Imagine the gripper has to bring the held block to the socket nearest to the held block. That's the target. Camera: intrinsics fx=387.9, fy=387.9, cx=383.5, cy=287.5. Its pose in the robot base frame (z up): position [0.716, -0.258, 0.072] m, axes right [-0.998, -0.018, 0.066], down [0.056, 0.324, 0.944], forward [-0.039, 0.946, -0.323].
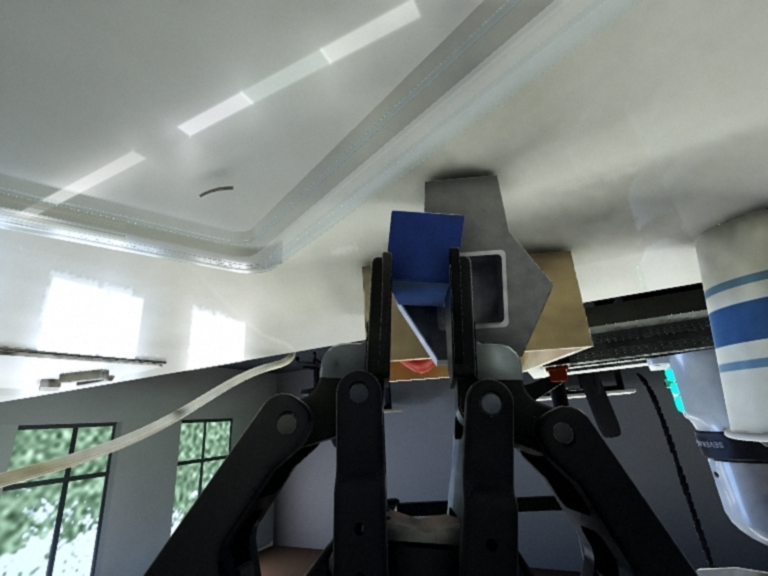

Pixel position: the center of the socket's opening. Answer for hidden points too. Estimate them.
(472, 289)
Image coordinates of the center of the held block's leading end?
(424, 276)
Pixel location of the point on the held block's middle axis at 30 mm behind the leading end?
(424, 243)
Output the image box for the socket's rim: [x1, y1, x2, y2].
[437, 254, 504, 325]
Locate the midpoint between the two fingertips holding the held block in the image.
(421, 264)
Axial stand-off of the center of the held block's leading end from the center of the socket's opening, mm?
2.5 mm
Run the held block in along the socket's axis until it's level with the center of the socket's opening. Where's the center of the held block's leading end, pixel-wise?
(424, 278)
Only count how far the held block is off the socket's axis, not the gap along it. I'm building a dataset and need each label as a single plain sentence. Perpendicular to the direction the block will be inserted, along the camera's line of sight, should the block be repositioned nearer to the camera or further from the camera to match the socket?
It should be repositioned nearer to the camera.
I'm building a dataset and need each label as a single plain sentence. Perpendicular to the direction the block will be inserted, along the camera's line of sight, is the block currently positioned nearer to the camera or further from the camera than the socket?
It is positioned further from the camera.
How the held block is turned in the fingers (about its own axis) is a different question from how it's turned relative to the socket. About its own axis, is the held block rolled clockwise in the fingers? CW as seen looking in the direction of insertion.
Yes
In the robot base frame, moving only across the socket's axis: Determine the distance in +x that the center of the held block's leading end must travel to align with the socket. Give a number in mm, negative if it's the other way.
-17.4
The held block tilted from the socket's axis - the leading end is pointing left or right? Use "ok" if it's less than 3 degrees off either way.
ok
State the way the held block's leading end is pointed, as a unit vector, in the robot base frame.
[-0.12, 0.99, 0.00]
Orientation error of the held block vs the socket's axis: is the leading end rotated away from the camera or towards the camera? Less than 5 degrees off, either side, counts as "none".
none
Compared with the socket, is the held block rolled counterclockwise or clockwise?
Clockwise
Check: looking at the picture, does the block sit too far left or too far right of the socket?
Too far left
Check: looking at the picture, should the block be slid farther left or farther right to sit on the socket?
Farther right
